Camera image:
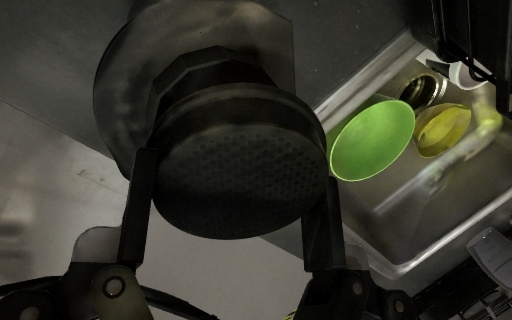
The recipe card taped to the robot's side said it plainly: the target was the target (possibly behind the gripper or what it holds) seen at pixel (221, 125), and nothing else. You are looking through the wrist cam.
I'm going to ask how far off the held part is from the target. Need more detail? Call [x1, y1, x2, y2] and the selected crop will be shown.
[30, 0, 310, 280]
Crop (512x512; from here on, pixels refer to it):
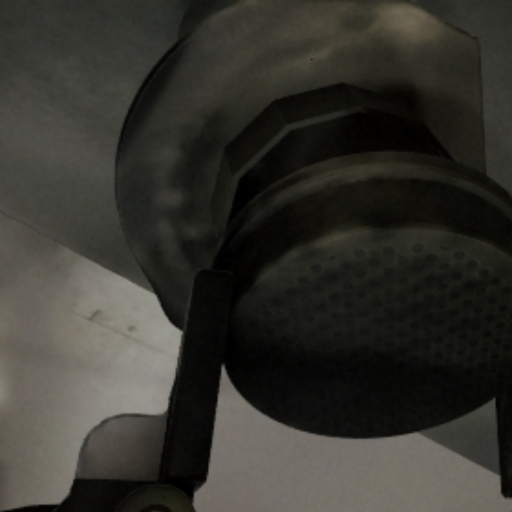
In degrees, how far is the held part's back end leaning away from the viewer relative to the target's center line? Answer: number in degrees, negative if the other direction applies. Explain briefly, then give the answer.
Leading end at [379, 291]
10 mm back along its center line: [384, 323]
If it were straight, that would be at [393, 319]
The difference has a component of 0.5 px away from the viewer
At about 3.23 px/mm, that's 0.5 / 3.23 = 0.2 mm
Its back end leans asin(0.2 / 10) = 1° that way, so its leading end points toward the viewer
So: 1
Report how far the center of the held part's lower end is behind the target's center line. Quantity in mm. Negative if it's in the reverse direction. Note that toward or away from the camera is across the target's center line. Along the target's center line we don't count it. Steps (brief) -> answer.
Leading end at [379, 291], target at [349, 229]
Gap along the axis ≈ 21.2 mm
Pushed straight on, it lands at [352, 241]
Its miss has a component of 12.3 px away from the viewer
Scale that way ≈ 3.22 px/mm
Offset = 12.3 / 3.22 = 3.8 mm
So: 3.8
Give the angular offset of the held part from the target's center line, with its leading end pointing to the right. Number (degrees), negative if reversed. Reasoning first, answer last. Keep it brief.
Leading end at [379, 291]
10 mm back along its center line: [384, 323]
If it were straight, that would be at [393, 319]
The difference has a component of 10.1 px to the left
At about 4.62 px/mm, that's 10.1 / 4.62 = 2.2 mm
Its back end leans asin(2.2 / 10) = 13° that way, so its leading end points to the right
So: 13
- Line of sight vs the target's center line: 36°
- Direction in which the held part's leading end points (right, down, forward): [-0.16, -0.70, 0.70]
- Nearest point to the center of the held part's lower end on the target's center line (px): [375, 279]
